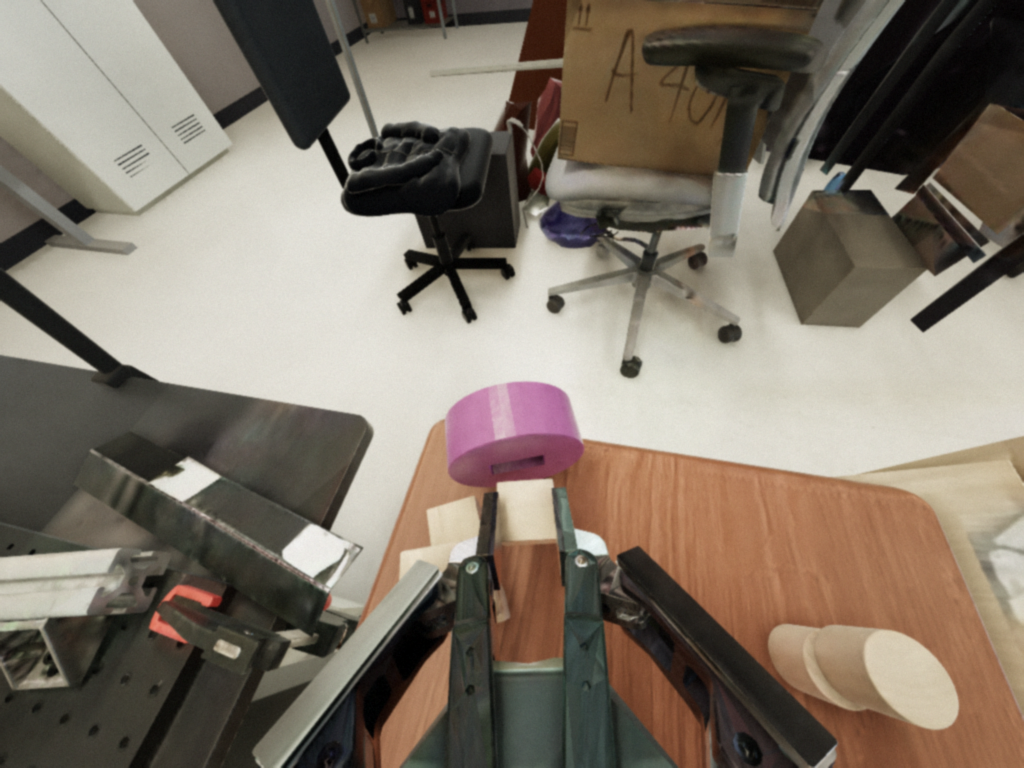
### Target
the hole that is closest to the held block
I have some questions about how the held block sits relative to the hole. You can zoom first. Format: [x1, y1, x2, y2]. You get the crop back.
[460, 440, 590, 570]
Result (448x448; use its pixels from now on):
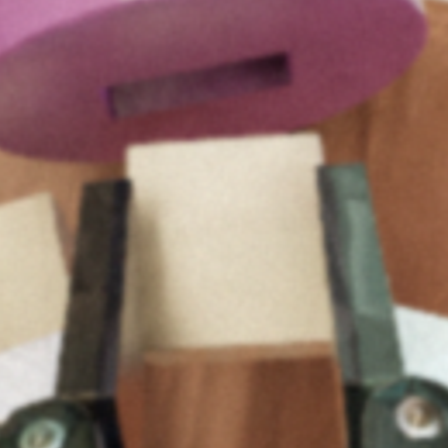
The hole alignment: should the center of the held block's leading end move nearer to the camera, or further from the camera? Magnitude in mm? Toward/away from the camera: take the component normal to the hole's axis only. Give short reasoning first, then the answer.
Leading end at (225, 151), hole at (198, 86)
Gap along the axis ≈ 11.9 mm
Pushed straight in, it lands at (211, 79)
Its miss has a component of 4.2 px nearer to the camera
Scale that way ≈ 2.07 px/mm
Offset = 4.2 / 2.07 = 2.0 mm
So: 2.0 mm further
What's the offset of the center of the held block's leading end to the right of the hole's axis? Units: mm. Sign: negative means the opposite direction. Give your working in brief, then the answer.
Leading end at (225, 151), hole at (198, 86)
Gap along the axis ≈ 11.9 mm
Pushed straight in, it lands at (211, 79)
Its miss has a component of 14.7 px to the right
Scale that way ≈ 6.09 px/mm
Offset = 14.7 / 6.09 = 2.4 mm
So: 2.4
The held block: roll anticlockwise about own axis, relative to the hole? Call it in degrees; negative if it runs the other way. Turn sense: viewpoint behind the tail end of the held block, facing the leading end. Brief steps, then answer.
Across its leading end, its midline runs from (132, 158) to (319, 145)
Matched to the hole, that would run from (131, 158) to (319, 145)
So it's rolled about 1° anticlockwise
So: 1
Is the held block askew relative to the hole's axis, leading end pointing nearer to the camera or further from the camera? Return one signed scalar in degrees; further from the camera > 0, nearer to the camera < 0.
1
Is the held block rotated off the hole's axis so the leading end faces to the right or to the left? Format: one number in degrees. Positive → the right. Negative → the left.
7
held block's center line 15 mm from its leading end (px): (231, 251)
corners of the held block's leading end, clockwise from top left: (125, 144), (319, 130), (319, 158), (138, 171)
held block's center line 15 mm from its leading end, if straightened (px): (243, 250)
